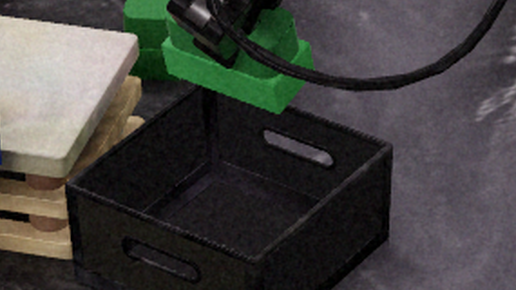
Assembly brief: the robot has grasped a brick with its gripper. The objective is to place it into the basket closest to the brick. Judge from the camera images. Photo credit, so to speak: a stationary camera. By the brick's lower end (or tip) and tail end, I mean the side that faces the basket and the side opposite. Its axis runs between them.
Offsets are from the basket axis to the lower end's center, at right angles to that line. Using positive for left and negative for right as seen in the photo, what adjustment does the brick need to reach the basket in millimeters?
+6.5 mm
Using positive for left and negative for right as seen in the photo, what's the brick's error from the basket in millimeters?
-6.5 mm
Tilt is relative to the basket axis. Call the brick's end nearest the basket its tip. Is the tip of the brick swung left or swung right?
It's swung right.
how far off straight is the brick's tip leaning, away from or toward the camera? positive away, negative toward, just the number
+12°
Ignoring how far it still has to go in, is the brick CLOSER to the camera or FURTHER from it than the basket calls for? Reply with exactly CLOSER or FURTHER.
FURTHER
